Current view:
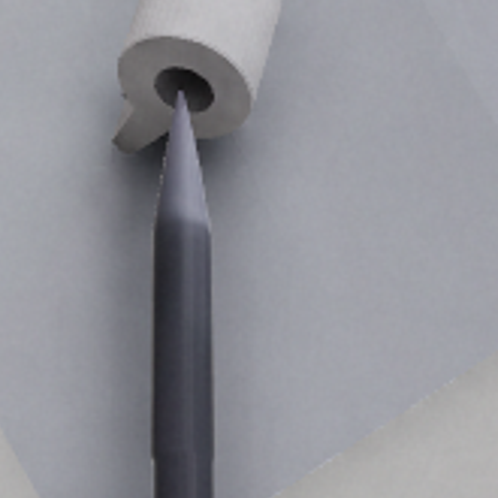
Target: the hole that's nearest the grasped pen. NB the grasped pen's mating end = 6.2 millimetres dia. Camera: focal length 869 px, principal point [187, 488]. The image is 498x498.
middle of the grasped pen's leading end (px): [180, 91]
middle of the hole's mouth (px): [184, 90]
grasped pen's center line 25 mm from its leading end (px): [181, 233]
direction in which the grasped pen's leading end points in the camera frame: [-0.01, -0.96, 0.27]
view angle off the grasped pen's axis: 50°
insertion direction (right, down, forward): [0.25, -0.93, 0.26]
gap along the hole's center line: 1.9 mm
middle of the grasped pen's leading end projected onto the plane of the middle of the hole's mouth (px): [183, 81]
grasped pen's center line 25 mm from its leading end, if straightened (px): [137, 228]

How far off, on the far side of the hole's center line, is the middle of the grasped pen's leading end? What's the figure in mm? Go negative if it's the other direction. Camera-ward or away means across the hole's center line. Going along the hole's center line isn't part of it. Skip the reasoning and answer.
-1.9

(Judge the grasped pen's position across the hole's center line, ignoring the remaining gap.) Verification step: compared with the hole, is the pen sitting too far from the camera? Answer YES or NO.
NO

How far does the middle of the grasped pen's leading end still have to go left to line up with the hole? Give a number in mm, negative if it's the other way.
-0.5

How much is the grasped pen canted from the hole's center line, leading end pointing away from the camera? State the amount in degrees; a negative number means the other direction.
3

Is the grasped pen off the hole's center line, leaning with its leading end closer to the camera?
no

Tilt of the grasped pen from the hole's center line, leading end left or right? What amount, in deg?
15° left
